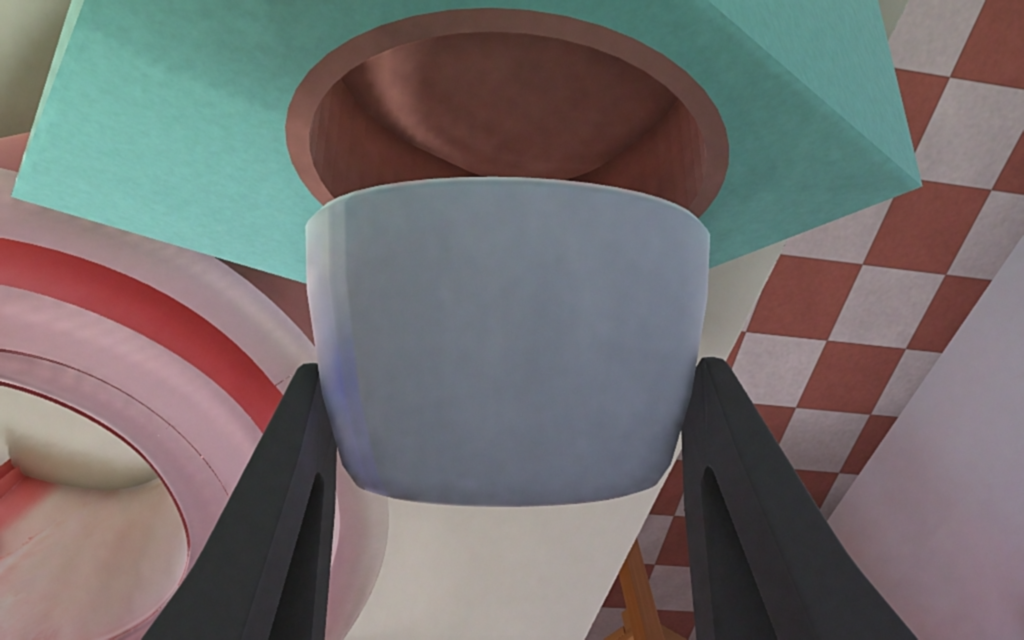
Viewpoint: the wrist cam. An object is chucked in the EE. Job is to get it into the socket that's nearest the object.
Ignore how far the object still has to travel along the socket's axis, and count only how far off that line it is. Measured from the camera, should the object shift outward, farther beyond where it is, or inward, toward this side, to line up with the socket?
Outward

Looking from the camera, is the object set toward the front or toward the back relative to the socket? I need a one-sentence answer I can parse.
It is set toward the front.

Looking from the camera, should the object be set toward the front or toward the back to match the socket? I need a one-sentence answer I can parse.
It should be set toward the back.

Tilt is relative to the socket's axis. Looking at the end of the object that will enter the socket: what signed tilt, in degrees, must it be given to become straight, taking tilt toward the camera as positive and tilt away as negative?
-16°

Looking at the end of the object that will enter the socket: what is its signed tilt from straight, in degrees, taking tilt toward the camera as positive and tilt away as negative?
16°

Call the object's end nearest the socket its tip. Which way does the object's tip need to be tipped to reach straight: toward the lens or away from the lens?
Away from the lens, by 16°.
